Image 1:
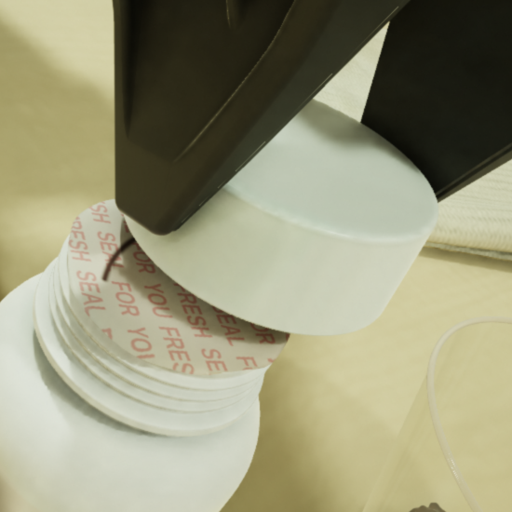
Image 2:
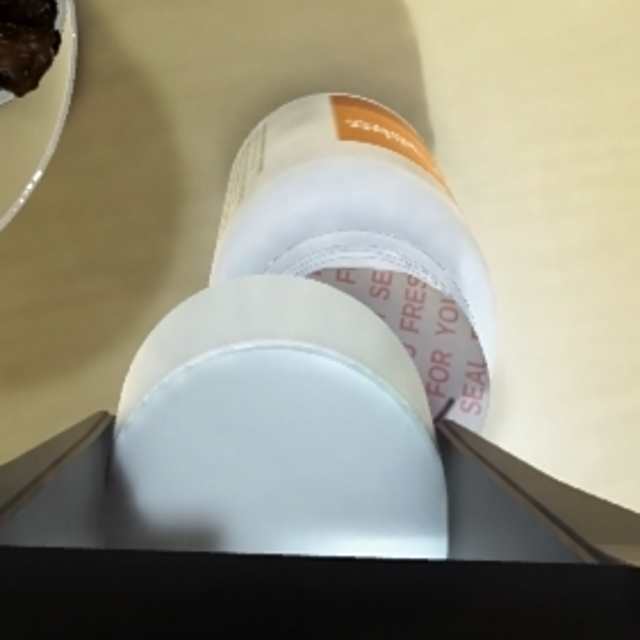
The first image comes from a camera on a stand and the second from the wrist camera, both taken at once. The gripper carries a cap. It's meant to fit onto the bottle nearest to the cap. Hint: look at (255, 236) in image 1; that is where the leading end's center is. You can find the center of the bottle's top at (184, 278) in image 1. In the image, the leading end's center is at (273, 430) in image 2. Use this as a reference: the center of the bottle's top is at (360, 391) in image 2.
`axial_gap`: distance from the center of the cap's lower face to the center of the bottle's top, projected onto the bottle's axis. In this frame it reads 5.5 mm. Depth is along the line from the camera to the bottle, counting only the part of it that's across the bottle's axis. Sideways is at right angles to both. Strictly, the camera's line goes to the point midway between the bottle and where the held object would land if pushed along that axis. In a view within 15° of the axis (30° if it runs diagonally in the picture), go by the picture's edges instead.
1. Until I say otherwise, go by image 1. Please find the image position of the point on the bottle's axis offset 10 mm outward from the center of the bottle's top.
(212, 230)
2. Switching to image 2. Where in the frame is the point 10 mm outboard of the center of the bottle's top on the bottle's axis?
(366, 429)
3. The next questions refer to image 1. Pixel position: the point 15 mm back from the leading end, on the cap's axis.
(294, 156)
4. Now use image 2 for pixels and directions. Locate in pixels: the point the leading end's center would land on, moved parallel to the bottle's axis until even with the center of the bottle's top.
(274, 409)
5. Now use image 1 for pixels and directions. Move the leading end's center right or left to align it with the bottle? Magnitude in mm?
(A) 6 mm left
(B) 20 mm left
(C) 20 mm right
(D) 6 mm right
A
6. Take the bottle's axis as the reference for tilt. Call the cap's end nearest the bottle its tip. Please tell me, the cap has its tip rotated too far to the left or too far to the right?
Too far to the right.
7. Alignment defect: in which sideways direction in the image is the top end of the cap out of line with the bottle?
Left
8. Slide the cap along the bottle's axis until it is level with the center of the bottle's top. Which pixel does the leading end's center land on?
(240, 261)
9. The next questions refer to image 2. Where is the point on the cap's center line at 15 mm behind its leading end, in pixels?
(274, 508)
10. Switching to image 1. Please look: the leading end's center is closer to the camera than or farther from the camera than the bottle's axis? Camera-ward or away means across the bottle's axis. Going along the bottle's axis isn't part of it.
farther
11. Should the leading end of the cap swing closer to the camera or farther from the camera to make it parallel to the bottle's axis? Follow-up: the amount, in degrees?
farther, 2.3 degrees
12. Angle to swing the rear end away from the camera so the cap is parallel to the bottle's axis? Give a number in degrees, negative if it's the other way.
-2.3
